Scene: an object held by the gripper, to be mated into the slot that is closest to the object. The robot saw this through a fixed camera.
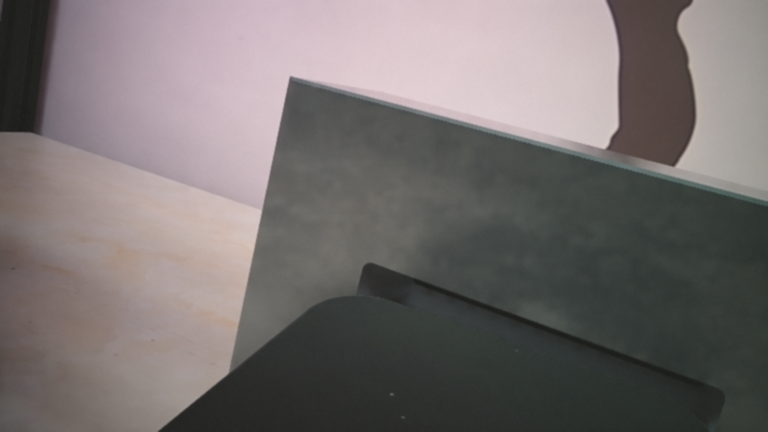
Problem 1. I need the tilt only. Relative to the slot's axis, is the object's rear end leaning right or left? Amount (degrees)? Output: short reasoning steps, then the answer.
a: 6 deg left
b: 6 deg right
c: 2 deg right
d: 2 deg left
Leading end at (507, 361)
10 mm back along its center line: (491, 389)
If it were straight, that would be at (493, 377)
The difference has a component of 2.3 px left
At about 5.59 px/mm, that's 2.3 / 5.59 = 0.4 mm
Its rear end leans asin(0.4 / 10) = 2° that way, so its leading end points right
=> d
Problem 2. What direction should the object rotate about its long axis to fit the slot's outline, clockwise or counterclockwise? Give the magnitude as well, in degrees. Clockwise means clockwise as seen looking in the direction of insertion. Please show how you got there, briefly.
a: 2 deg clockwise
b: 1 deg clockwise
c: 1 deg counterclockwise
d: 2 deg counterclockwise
Across its leading end, its midline runs from (365, 311) to (675, 421)
Matched to the slot, that would run from (366, 307) to (674, 424)
So it's rolled about 2° counterclockwise
=> a
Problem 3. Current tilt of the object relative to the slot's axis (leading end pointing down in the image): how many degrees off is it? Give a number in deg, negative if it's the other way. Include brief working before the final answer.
Leading end at (507, 361)
10 mm back along its center line: (491, 389)
If it were straight, that would be at (493, 377)
The difference has a component of 12.5 px down in the image
At about 5.49 px/mm, that's 12.5 / 5.49 = 2.3 mm
Its rear end leans asin(2.3 / 10) = 13° that way, so its leading end points up in the image
=> -13
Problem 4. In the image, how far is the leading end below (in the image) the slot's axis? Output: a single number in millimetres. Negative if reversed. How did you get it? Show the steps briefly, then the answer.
Leading end at (507, 361), slot at (520, 346)
Gap along the axis ≈ 11.7 mm
Pushed straight in, it lands at (521, 345)
Its miss has a component of 1.9 px up in the image
Scale that way ≈ 4.76 px/mm
Offset = 1.9 / 4.76 = 0.4 mm
=> -0.4
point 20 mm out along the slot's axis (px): (494, 376)
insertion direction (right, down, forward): [0.41, -0.09, 0.91]
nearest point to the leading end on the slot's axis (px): (506, 363)
